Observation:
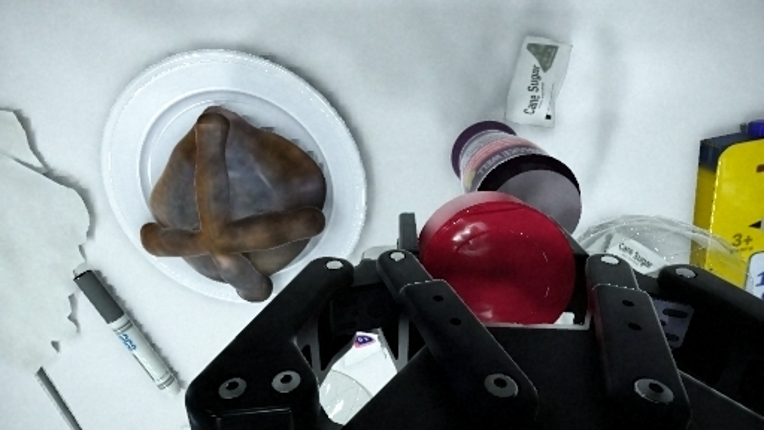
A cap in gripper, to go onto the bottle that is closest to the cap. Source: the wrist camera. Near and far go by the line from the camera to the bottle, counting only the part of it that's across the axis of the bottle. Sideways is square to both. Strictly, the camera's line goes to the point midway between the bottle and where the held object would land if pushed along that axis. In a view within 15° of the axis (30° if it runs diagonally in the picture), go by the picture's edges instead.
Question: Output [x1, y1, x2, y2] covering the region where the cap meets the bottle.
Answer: [310, 30, 680, 400]
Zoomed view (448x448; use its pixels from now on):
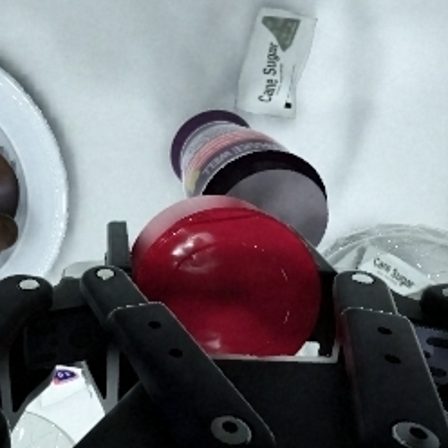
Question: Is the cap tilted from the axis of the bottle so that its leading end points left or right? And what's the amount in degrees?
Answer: left, 6°
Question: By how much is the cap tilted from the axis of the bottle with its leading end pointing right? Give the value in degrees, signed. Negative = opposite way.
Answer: -6
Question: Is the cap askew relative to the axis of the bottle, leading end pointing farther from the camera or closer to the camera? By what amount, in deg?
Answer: farther, 9°
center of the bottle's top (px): [270, 223]
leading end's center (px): [208, 276]
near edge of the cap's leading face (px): [164, 208]
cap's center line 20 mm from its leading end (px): [224, 299]
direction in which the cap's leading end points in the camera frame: [0.03, -0.20, 0.98]
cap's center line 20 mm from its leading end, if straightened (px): [223, 313]
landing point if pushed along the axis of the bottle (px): [188, 225]
